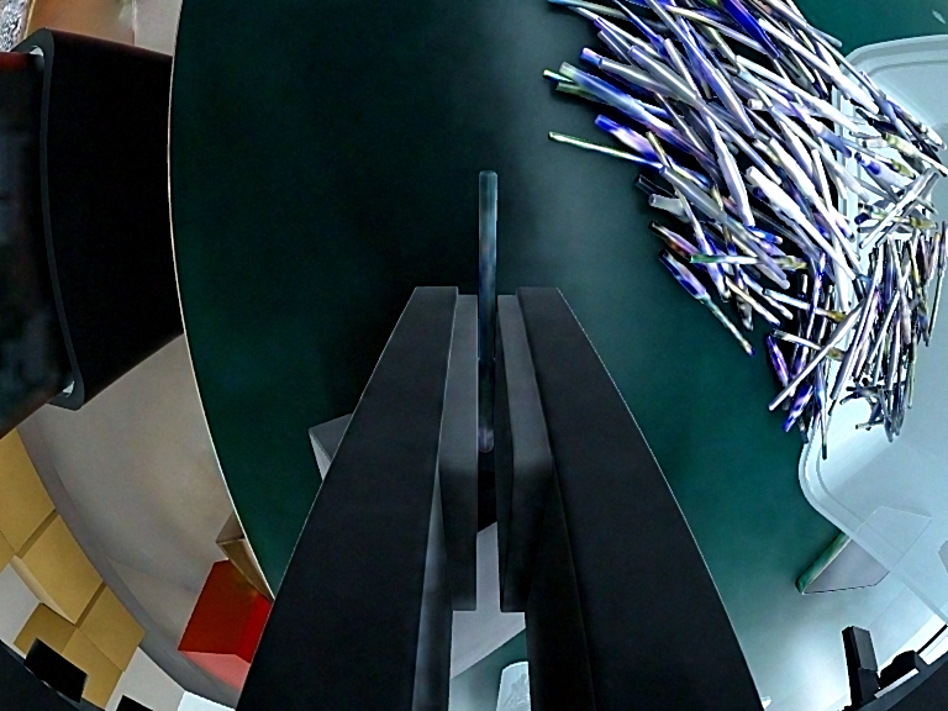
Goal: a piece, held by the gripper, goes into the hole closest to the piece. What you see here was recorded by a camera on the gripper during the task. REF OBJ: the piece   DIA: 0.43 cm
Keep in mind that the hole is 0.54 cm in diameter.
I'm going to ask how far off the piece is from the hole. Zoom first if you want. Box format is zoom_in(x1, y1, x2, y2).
zoom_in(340, 280, 600, 540)
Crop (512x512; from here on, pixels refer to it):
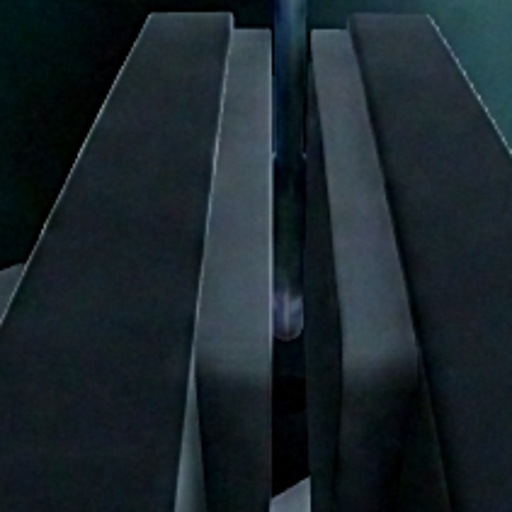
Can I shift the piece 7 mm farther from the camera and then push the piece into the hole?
Not yet. That move goes the wrong way. Swing the piece's rear end 14° farther from the camera, pivoting on its leading end. Shift the piece 7 mm closer to the camera. Then slide it straight in.
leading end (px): (286, 330)
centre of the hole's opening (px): (287, 394)
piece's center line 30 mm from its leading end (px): (289, 69)
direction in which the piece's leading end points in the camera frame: [0.01, 0.79, 0.61]
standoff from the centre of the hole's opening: 2 mm
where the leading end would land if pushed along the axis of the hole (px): (286, 346)
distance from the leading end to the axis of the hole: 7 mm
